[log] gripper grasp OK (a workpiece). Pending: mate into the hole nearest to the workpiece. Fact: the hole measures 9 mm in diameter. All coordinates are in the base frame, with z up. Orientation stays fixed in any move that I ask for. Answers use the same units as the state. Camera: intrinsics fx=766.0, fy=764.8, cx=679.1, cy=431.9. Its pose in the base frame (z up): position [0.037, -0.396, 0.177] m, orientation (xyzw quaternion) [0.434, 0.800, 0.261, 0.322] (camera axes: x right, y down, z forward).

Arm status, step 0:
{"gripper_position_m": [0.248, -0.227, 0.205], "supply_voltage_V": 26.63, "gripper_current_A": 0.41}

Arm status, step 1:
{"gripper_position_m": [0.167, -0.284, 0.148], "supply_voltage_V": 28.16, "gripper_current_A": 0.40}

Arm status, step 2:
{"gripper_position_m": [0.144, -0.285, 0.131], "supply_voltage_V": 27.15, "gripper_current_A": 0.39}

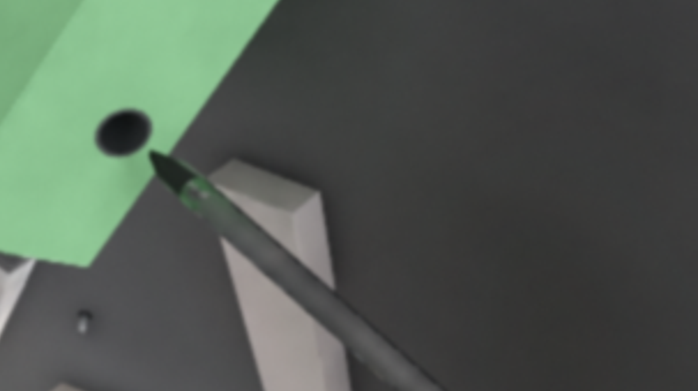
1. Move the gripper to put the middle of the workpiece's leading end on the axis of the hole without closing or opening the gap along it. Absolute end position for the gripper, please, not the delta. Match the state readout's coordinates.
[0.144, -0.285, 0.132]

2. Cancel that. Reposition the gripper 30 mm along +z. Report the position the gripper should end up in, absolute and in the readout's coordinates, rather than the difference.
[0.144, -0.285, 0.161]
